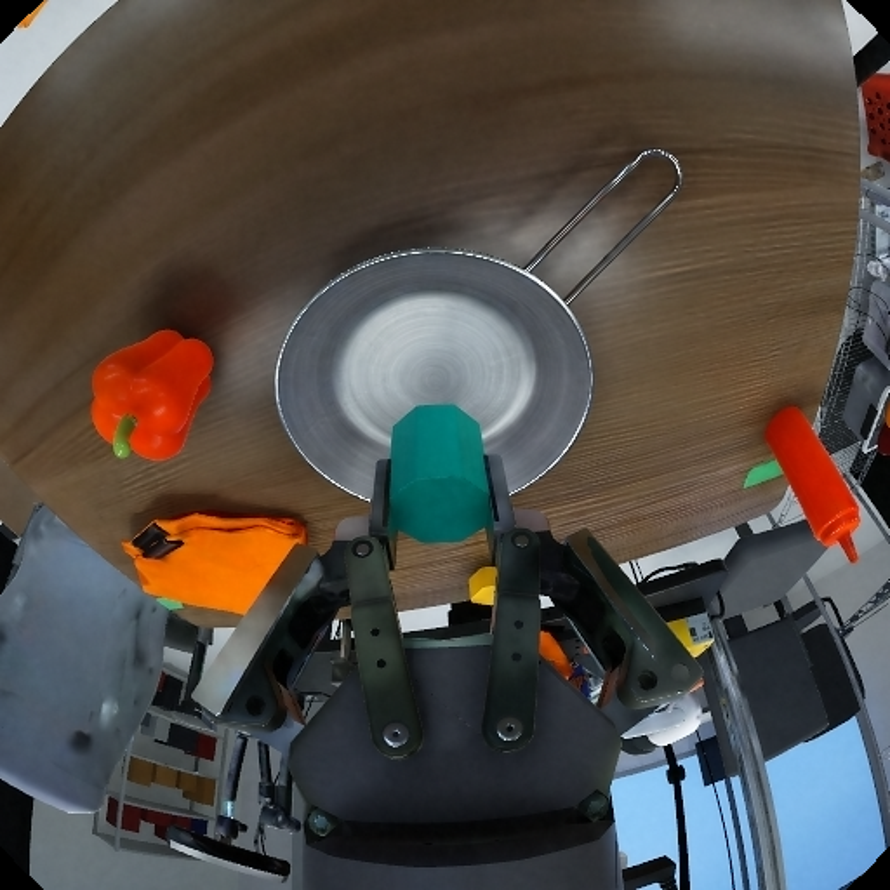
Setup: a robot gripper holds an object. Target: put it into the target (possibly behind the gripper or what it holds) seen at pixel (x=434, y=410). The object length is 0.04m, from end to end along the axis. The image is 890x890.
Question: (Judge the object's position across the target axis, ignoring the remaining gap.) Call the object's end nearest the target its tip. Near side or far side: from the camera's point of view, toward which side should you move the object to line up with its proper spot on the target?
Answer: Near side
